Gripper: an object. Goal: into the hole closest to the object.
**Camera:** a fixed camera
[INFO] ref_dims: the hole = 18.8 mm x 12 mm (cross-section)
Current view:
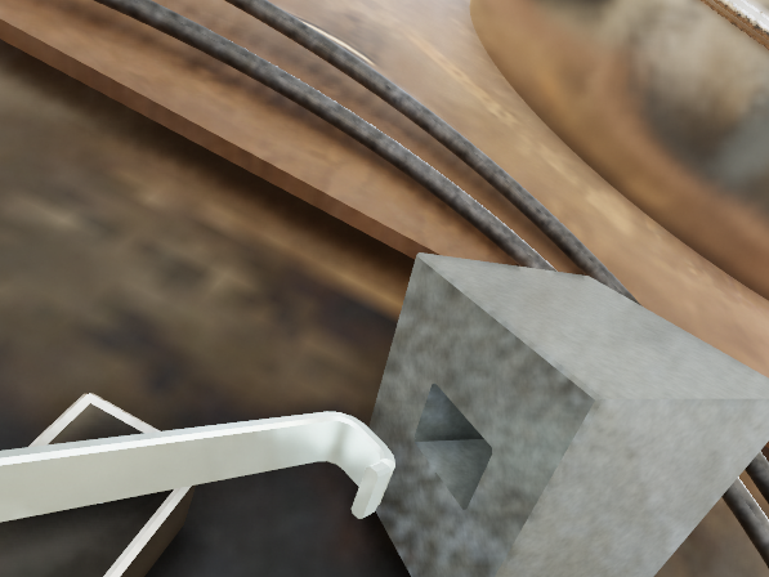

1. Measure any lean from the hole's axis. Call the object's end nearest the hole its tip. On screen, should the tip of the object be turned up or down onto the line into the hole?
down
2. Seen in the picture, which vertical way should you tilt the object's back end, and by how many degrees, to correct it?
Up, 6°
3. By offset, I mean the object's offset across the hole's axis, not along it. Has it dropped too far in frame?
Yes
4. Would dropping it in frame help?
No
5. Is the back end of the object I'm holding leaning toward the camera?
Yes.
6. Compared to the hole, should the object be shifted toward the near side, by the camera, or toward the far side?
Toward the near side, 1.2 mm.
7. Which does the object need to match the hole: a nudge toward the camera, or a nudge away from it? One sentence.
It needs a nudge toward the camera.
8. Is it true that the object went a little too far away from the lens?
Yes
